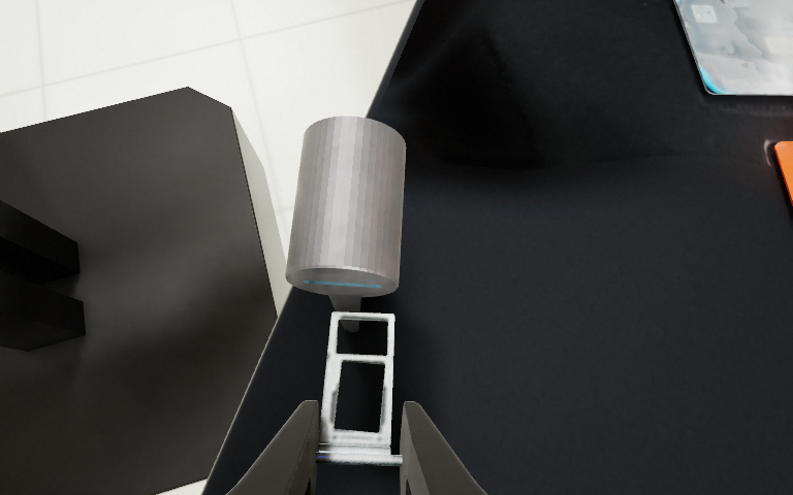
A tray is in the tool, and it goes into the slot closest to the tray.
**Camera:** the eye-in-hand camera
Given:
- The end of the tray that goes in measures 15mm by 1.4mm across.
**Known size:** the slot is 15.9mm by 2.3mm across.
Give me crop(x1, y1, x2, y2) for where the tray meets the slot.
crop(210, 200, 480, 470)
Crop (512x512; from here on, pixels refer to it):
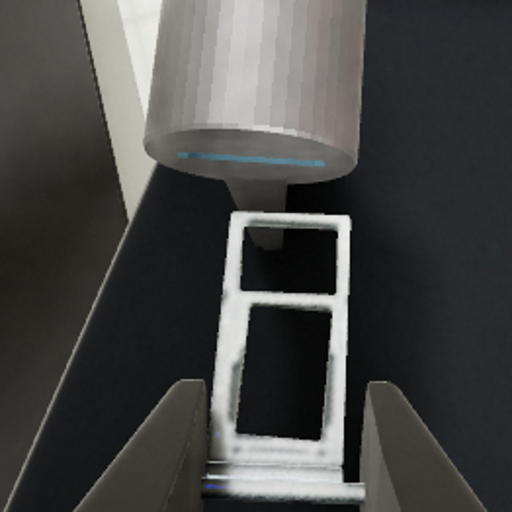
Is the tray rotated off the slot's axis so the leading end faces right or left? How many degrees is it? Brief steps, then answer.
Leading end at (291, 213)
30 mm back along its center line: (276, 475)
If it were straight, that would be at (271, 475)
The difference has a component of 4.7 px right
At about 9.0 px/mm, that's 4.7 / 9.0 = 0.5 mm
Its tail end leans asin(0.5 / 30) = 1° that way, so its leading end points left
So: 1° left
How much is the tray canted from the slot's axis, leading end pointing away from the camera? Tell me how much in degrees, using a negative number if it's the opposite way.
+8
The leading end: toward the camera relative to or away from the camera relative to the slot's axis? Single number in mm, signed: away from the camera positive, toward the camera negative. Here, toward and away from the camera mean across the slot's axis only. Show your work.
Leading end at (291, 213), slot at (250, 159)
Gap along the axis ≈ 6.3 mm
Pushed straight in, it lands at (294, 164)
Its miss has a component of 2.0 px away from the camera
Scale that way ≈ 2.0 px/mm
Offset = 2.0 / 2.0 = 1.0 mm
So: +1.0
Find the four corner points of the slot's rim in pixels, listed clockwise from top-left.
(185, 152), (314, 161), (314, 165), (187, 157)
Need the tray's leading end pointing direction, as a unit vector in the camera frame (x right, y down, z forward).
[0.02, -0.89, 0.45]
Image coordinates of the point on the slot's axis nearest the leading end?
(246, 208)
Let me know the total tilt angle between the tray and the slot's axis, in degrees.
8
